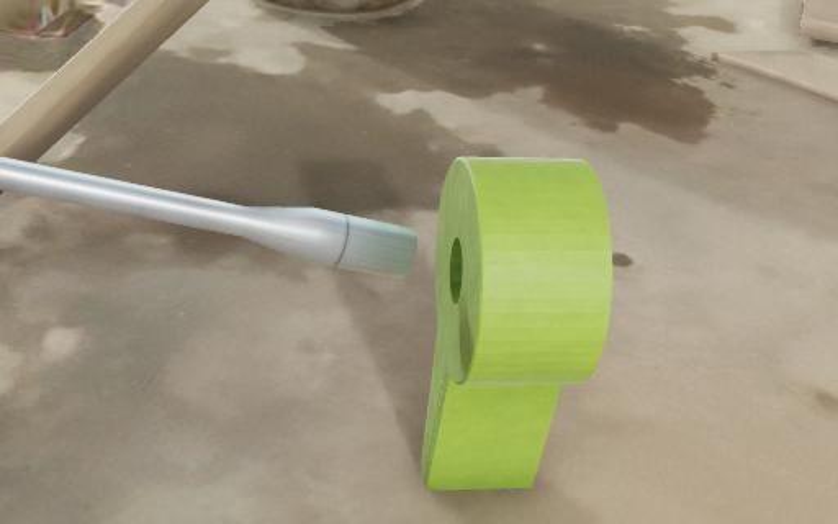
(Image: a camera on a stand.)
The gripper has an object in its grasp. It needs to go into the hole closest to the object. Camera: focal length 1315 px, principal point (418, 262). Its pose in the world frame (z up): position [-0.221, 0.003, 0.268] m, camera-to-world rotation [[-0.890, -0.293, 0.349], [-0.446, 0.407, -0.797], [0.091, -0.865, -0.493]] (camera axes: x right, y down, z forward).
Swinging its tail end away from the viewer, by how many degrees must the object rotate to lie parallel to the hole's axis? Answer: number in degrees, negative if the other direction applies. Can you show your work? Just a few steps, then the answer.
If it were straight, the object would be seen about 80° from end-on
It's seen about 67° from end-on
Its tail end leans 80 - 67 = 13° toward the viewer, so its leading end points away from the viewer
Final answer: 13

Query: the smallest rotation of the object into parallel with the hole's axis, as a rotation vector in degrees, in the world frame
[-8, 12, -7]

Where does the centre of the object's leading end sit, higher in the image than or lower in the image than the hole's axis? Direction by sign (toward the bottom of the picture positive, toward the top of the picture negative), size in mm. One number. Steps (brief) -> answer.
Leading end at (406, 253), hole at (456, 270)
Gap along the axis ≈ 13.6 mm
Pushed straight in, it lands at (453, 254)
Its miss has a component of 16.7 px toward the top of the picture
Scale that way ≈ 3.55 px/mm
Offset = 16.7 / 3.55 = 4.7 mm
Final answer: -4.7
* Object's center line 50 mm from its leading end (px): (236, 224)
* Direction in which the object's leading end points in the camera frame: [0.90, 0.15, 0.40]
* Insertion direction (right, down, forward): [0.98, 0.00, 0.18]
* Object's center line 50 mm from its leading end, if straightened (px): (227, 252)
